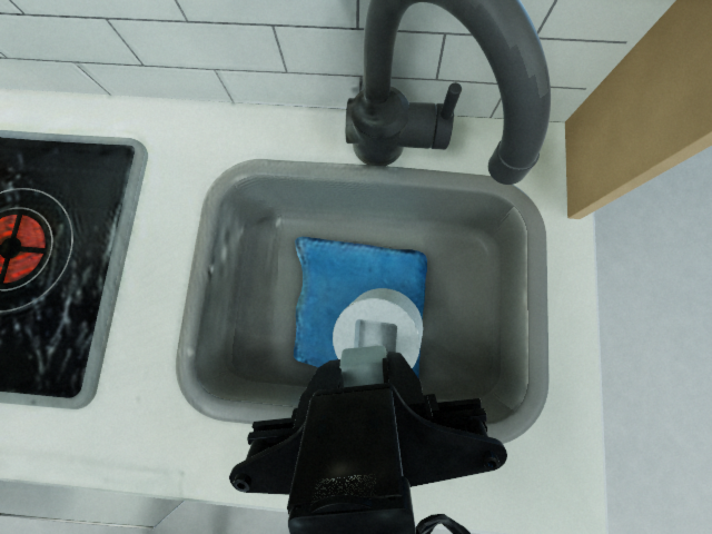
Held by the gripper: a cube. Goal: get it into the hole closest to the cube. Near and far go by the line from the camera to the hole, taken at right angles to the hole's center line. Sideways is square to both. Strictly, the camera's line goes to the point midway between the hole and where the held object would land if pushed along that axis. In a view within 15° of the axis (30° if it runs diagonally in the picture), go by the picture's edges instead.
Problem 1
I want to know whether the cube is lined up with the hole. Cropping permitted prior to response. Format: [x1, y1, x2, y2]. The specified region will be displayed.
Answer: [300, 290, 420, 410]
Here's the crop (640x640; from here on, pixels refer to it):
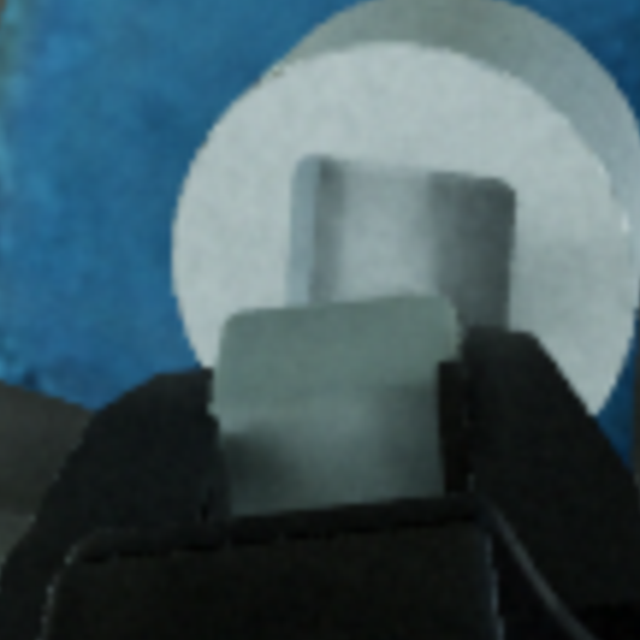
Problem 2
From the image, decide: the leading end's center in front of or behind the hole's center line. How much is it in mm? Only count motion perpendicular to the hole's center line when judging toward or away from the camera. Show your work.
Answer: Leading end at [348, 403], hole at [397, 275]
Gap along the axis ≈ 30.3 mm
Pushed straight in, it lands at [400, 305]
Its miss has a component of 24.8 px away from the viewer
Scale that way ≈ 7.73 px/mm
Offset = 24.8 / 7.73 = 3.2 mm
So: 3.2 mm behind
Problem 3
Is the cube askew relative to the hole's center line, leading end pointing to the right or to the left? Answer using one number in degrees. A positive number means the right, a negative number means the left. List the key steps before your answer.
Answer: Leading end at [348, 403]
20 mm back along its center line: [346, 496]
If it were straight, that would be at [306, 485]
The difference has a component of 41.3 px to the right
At about 10.54 px/mm, that's 41.3 / 10.54 = 3.9 mm
Its back end leans asin(3.9 / 20) = 11° that way, so its leading end points to the left
So: -11
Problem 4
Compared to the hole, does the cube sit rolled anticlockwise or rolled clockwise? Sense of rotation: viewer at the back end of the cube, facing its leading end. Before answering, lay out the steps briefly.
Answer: Across its leading end, its midline runs from [235, 414] to [463, 393]
Matched to the hole, that would run from [234, 395] to [463, 411]
So it's rolled about 10° anticlockwise
So: Anticlockwise
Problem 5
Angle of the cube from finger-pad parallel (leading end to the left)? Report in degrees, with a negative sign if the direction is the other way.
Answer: 0
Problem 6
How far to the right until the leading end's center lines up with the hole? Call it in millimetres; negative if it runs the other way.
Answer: -2.1
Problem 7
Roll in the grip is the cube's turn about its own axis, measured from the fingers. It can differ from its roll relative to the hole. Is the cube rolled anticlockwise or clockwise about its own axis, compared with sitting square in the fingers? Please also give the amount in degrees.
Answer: 1° clockwise
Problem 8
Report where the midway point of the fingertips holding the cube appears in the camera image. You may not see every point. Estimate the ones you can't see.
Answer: [346, 433]
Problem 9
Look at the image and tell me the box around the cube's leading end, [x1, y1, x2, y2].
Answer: [221, 284, 474, 519]
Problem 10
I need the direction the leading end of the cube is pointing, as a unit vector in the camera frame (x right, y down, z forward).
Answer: [0.04, -0.18, 0.98]
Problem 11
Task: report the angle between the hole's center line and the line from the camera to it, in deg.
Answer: 22
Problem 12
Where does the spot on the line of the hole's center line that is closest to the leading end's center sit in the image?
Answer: [345, 369]
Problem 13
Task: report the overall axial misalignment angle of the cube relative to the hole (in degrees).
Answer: 12
